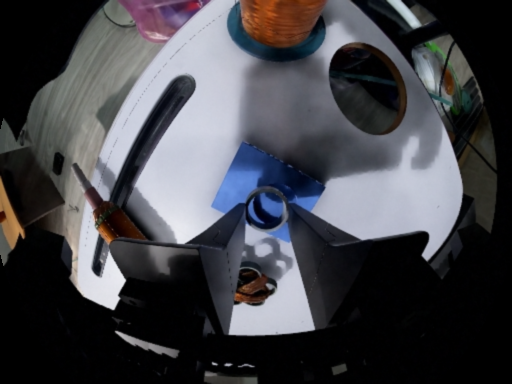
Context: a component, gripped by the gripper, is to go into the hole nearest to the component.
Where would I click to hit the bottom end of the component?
[265, 206]
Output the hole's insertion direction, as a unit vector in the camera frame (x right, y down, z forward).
[0.01, -0.30, 0.95]
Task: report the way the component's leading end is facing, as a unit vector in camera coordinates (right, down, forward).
[-0.02, -0.20, 0.98]
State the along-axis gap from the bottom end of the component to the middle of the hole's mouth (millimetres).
7.8 mm
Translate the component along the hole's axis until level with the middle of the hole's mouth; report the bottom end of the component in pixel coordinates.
[265, 202]
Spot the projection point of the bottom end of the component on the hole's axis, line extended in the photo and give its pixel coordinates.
[276, 209]
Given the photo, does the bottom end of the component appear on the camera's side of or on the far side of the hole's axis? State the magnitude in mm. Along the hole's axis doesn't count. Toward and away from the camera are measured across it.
camera's side, 3.6 mm
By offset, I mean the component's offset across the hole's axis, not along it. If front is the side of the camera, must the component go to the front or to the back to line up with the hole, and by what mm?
To the back, 3.6 mm.
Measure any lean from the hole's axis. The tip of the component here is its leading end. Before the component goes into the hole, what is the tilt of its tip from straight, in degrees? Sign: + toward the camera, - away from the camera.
-6°
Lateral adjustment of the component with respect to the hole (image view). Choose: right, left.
Right
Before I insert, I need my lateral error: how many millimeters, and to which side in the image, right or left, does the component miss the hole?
6.7 mm, left
